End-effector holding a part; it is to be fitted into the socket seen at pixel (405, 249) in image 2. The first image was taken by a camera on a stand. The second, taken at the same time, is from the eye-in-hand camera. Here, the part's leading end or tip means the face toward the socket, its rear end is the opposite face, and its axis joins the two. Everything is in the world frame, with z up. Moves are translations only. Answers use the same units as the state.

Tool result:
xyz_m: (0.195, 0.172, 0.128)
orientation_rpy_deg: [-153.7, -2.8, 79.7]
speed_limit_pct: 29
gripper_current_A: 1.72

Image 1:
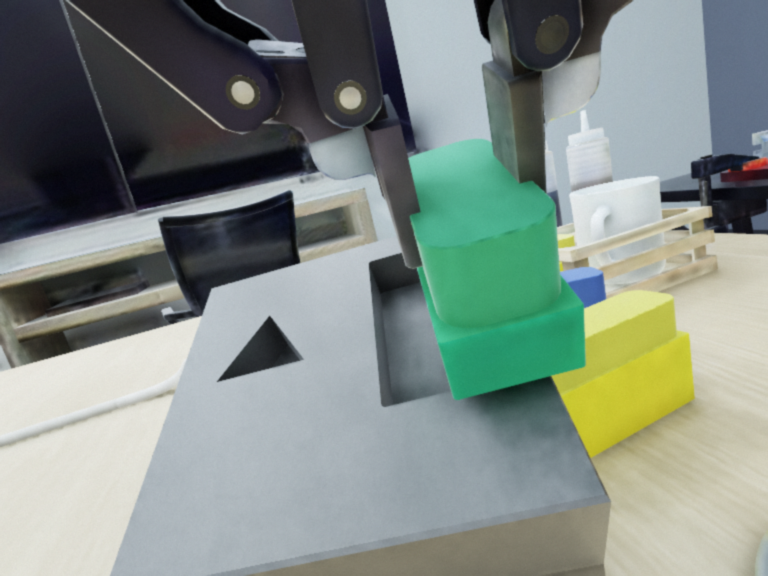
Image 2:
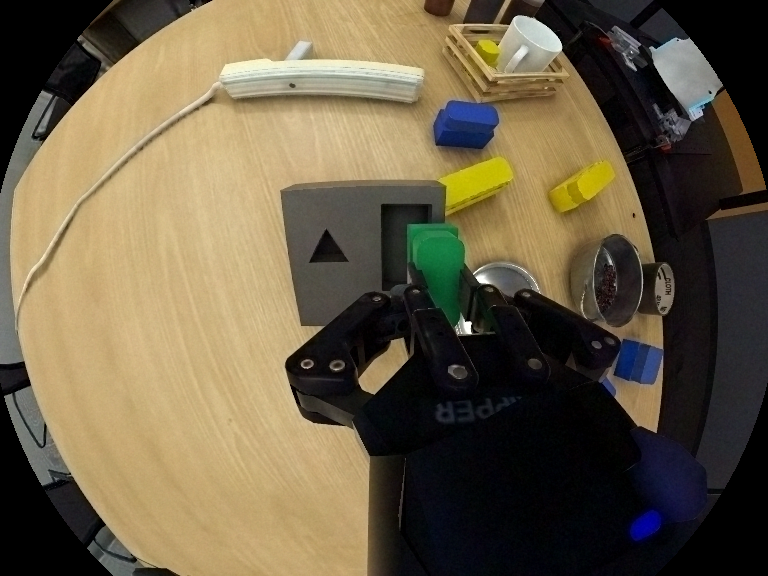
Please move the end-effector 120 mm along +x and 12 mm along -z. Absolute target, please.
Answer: (0.315, 0.172, 0.116)
